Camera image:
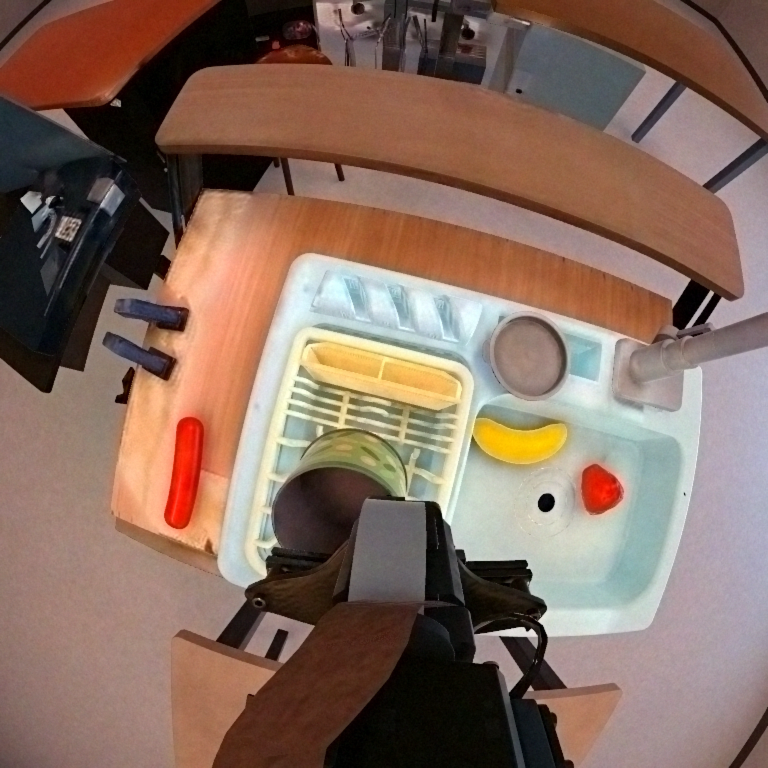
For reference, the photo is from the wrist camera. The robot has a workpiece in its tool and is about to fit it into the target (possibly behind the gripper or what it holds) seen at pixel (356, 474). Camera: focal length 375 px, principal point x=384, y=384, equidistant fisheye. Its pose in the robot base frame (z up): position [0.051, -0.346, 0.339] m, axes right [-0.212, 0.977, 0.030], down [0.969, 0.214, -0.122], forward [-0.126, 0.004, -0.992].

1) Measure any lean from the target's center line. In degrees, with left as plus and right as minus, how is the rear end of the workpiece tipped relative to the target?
+4°
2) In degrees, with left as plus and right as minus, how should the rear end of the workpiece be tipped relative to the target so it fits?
-4°
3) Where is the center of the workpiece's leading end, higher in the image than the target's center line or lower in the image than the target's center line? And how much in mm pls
Lower, 1 mm
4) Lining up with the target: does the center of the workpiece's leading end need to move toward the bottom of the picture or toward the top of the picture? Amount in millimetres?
Up, 1 mm
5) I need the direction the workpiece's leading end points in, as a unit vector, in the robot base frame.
[-0.29, 0.02, -0.96]
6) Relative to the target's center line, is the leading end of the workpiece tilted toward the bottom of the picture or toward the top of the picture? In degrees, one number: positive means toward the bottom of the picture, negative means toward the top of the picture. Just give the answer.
-16
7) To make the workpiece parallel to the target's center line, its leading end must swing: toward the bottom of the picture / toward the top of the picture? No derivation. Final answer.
Down
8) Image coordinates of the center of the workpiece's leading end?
x=351, y=480
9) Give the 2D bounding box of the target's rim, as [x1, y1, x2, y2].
[250, 334, 467, 603]
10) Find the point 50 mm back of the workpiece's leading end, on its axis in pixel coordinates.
x=338, y=522
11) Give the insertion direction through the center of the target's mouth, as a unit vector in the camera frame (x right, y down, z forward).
[-0.03, 0.12, 0.99]
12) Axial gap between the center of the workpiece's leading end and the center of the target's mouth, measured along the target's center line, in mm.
Can't tell exactly when looking along the axis: about 11 to 37 mm. A side view would help.
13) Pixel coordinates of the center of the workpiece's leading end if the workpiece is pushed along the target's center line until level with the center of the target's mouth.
x=353, y=475
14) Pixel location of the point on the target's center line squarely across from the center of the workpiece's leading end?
x=354, y=479
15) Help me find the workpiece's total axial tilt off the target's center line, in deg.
17°
